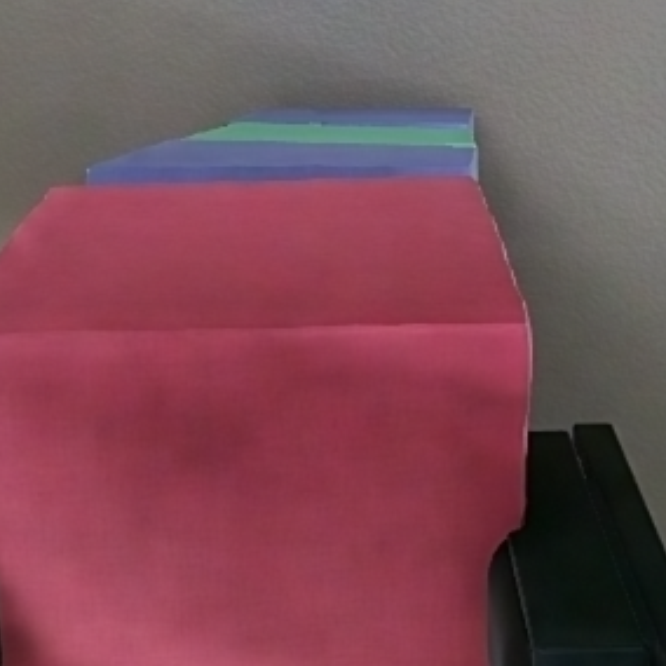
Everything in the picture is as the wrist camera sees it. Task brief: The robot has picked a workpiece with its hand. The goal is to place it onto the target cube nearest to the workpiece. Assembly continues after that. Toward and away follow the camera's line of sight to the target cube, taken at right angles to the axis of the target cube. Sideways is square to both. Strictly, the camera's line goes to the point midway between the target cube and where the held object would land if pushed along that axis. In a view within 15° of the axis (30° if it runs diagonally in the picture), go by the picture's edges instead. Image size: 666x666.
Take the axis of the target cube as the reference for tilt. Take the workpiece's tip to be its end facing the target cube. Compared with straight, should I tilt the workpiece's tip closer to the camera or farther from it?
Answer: Farther from the camera.

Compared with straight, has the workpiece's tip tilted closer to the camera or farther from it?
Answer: Closer to the camera.

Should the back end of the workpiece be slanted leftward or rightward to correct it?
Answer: It should be slanted leftward.

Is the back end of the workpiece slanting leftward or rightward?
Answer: It slants rightward.
